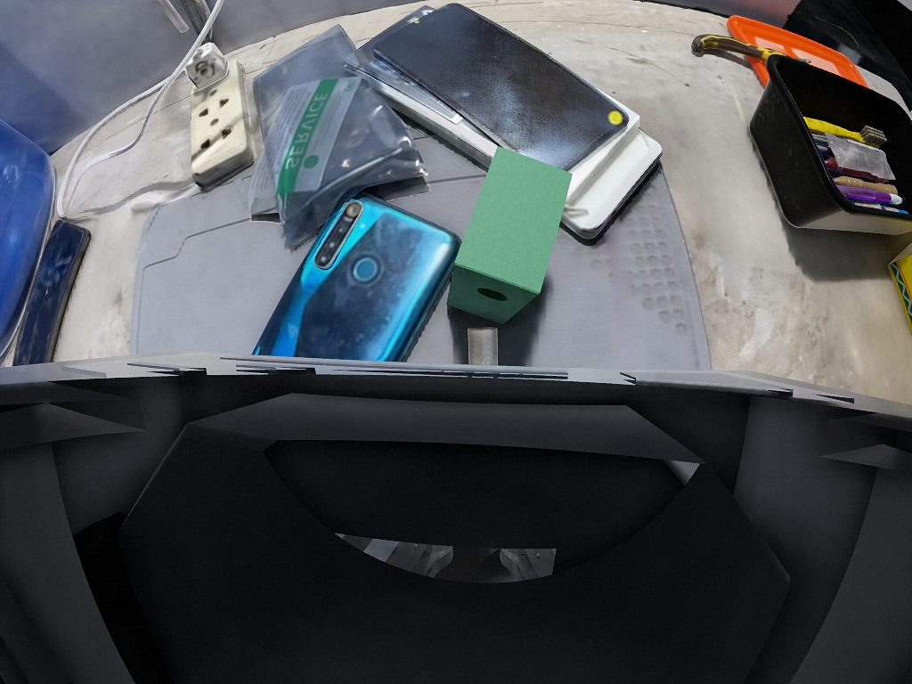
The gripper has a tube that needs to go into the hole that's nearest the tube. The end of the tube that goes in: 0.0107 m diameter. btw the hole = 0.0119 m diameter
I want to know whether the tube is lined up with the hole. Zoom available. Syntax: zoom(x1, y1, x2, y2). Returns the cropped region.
zoom(420, 270, 560, 410)
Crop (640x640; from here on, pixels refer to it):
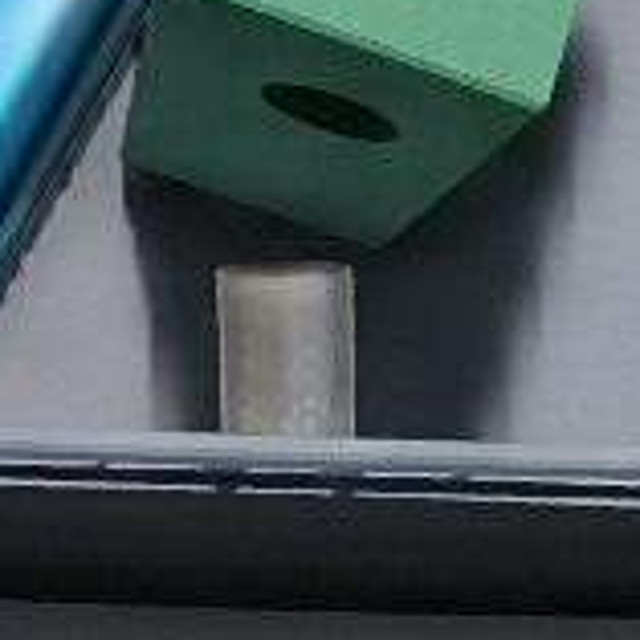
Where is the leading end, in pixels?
(284, 269)
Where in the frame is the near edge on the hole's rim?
(335, 94)
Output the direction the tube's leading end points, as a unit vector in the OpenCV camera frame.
[-0.02, -1.00, 0.08]
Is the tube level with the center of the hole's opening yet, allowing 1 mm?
no
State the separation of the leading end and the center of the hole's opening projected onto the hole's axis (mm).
13
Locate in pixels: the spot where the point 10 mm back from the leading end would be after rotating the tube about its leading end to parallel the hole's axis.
(245, 386)
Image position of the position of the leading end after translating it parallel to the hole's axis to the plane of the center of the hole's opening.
(335, 116)
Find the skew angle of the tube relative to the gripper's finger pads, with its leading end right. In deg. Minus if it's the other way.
-2
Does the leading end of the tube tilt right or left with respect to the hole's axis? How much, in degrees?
20° left
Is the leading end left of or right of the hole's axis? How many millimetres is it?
0 mm
